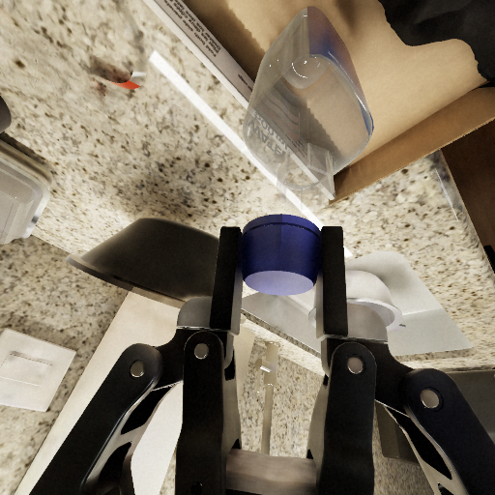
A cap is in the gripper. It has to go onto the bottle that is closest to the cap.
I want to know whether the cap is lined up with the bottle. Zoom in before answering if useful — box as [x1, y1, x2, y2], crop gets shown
[220, 80, 420, 280]
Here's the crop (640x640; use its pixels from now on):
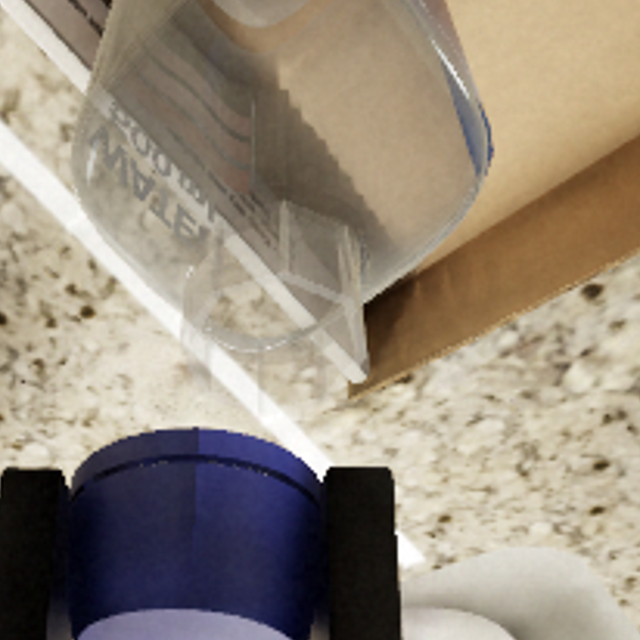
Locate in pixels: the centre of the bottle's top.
(271, 351)
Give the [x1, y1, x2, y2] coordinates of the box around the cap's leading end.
[70, 420, 323, 551]
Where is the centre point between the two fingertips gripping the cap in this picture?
(191, 498)
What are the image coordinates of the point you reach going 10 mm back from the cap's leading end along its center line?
(190, 564)
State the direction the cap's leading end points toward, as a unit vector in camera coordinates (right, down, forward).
[0.10, -0.88, 0.47]
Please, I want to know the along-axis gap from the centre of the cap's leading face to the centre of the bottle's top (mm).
25.2
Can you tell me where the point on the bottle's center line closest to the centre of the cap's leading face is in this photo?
(272, 483)
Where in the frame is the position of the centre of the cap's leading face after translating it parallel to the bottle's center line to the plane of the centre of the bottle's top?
(203, 364)
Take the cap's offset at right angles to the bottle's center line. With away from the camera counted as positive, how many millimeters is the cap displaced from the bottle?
2.3 mm
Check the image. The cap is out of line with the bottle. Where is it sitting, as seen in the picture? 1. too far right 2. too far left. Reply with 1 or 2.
2
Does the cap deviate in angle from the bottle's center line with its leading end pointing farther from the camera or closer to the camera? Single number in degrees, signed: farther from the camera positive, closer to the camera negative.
-10
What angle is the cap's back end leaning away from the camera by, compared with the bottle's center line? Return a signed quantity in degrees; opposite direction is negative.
10
